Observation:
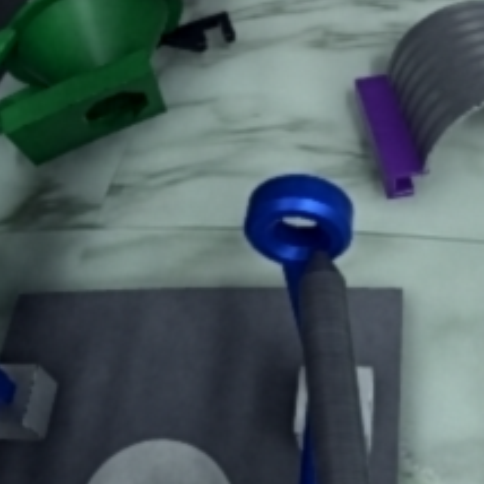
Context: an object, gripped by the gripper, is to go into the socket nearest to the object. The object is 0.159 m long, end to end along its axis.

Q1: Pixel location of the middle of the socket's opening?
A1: [296, 239]
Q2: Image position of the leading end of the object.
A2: [319, 254]
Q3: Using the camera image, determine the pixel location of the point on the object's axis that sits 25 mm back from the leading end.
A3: [327, 339]
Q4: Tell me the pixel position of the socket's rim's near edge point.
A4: [298, 219]
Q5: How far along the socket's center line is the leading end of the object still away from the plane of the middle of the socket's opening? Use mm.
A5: 2.5 mm
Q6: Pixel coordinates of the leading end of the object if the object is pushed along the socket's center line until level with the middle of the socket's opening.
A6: [319, 246]
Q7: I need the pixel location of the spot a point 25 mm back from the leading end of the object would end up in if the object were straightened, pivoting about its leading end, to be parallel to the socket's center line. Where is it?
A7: [309, 338]
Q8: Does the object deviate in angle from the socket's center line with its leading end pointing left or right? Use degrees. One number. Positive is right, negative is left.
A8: -9.5
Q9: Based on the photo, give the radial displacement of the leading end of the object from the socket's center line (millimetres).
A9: 6.3
